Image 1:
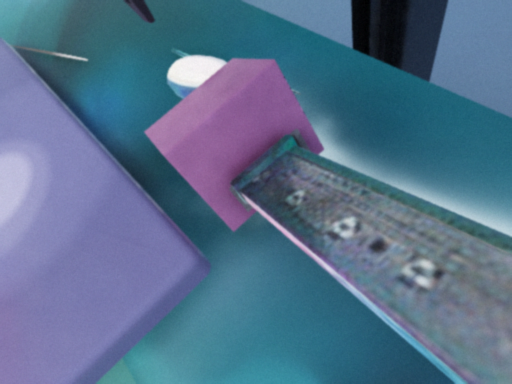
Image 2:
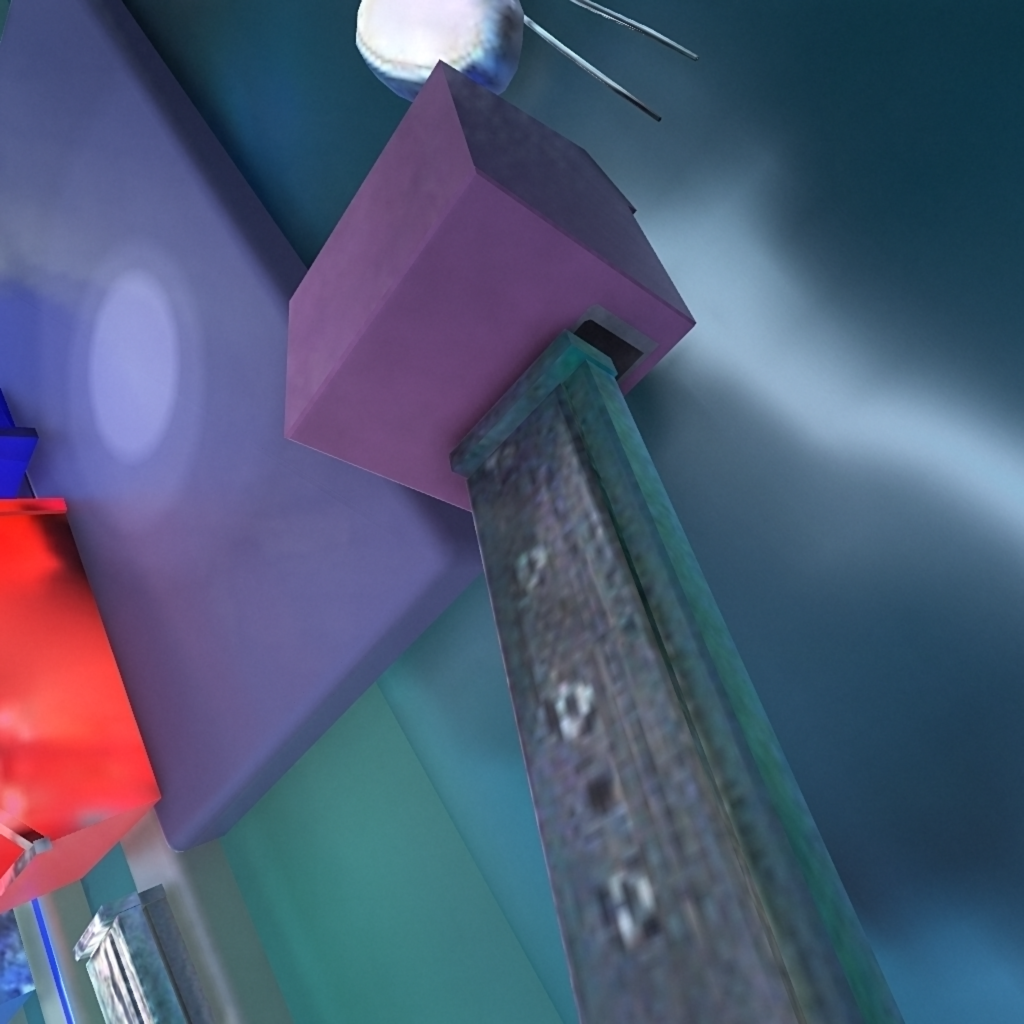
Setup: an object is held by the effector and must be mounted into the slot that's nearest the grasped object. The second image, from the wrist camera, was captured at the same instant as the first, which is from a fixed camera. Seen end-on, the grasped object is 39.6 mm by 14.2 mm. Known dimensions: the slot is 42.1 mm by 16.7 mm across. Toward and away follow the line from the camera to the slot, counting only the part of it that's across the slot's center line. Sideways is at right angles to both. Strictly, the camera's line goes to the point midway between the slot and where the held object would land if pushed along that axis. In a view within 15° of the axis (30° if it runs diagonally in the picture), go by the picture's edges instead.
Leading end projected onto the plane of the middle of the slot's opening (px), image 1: [262, 166]
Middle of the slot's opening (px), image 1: [272, 170]
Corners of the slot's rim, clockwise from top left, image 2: [587, 317], [644, 353], [522, 477], [467, 452]
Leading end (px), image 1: [264, 167]
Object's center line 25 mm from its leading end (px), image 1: [289, 182]
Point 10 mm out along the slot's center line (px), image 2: [562, 434]
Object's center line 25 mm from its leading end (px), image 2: [550, 488]
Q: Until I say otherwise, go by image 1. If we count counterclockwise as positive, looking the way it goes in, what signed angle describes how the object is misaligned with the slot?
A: -2°
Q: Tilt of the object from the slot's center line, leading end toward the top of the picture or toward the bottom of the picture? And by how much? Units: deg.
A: 0°
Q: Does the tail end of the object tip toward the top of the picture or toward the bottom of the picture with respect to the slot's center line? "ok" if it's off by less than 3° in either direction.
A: ok
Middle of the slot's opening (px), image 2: [552, 404]
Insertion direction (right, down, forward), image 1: [-0.44, -0.34, 0.83]
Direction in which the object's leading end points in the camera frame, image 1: [-0.45, -0.35, 0.82]
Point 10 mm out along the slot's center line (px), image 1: [281, 176]
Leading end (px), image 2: [525, 407]
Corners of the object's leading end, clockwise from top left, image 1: [228, 181], [286, 132], [297, 153], [242, 200]
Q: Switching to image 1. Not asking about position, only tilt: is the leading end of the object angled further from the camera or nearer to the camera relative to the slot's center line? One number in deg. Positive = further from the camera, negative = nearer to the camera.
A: -1
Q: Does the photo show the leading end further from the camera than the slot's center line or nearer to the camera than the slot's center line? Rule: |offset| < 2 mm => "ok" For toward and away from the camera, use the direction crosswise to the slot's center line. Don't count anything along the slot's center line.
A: Nearer
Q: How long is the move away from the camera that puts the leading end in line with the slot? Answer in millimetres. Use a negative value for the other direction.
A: 7
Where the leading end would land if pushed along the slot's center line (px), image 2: [524, 402]
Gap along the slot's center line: 2 mm
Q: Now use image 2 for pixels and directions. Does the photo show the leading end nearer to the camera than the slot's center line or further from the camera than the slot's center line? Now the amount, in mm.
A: 3 mm nearer
